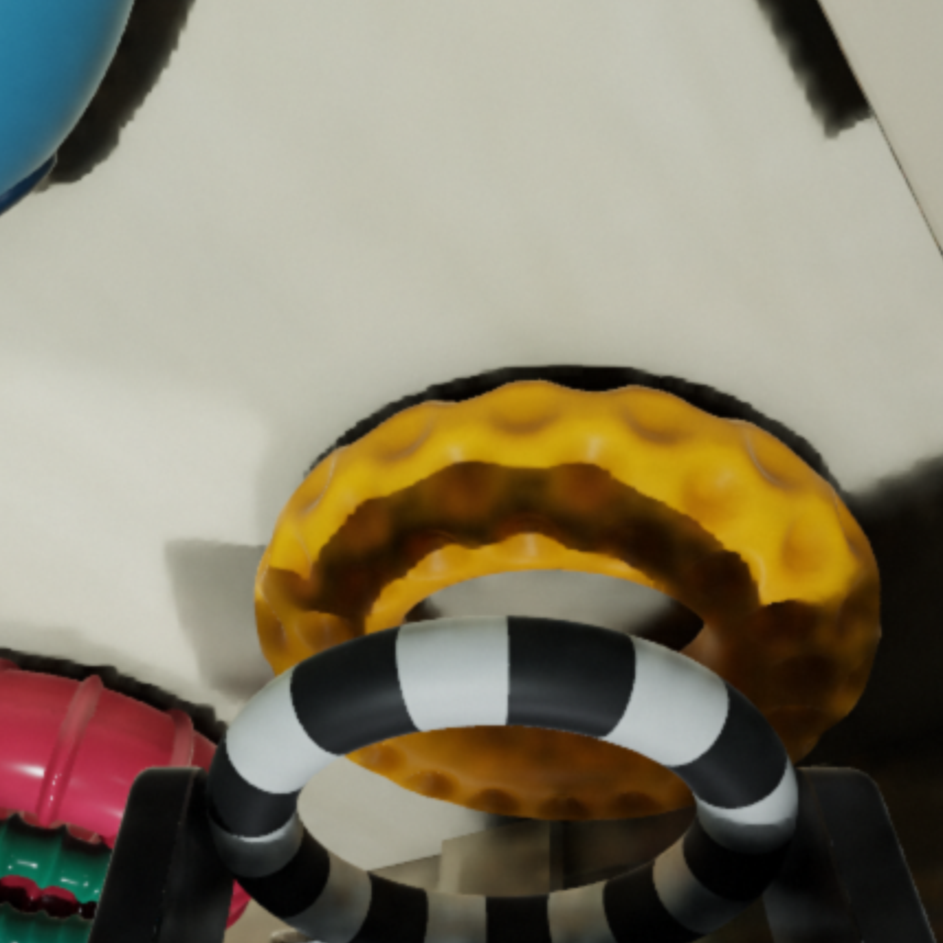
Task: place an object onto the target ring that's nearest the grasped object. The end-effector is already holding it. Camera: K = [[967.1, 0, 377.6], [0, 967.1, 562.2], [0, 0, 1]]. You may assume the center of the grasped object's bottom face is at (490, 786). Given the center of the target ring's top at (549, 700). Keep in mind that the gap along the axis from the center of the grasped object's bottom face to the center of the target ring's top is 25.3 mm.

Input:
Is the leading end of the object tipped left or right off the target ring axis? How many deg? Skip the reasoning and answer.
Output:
left, 4.6 deg
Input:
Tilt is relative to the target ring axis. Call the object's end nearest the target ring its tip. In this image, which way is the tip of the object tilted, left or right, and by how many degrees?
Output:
Left, 4.6 degrees
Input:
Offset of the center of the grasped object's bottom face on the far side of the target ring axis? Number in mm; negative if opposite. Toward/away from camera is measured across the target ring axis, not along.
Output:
-21
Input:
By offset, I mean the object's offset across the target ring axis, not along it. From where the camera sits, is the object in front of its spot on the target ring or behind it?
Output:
in front
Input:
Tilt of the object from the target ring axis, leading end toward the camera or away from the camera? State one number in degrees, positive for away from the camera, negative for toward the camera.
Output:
4.9
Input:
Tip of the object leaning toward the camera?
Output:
No
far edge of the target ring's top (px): (540, 825)
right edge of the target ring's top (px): (841, 716)
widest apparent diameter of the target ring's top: 566 px
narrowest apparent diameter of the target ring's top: 315 px
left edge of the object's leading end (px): (231, 785)
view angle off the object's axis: 56.9 deg
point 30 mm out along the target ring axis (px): (545, 908)
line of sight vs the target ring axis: 56.8 deg
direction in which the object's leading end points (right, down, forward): [0.06, -0.69, 0.72]
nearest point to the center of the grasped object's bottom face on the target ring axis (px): (546, 871)
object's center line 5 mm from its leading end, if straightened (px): (488, 828)
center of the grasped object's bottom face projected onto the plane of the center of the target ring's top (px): (501, 605)
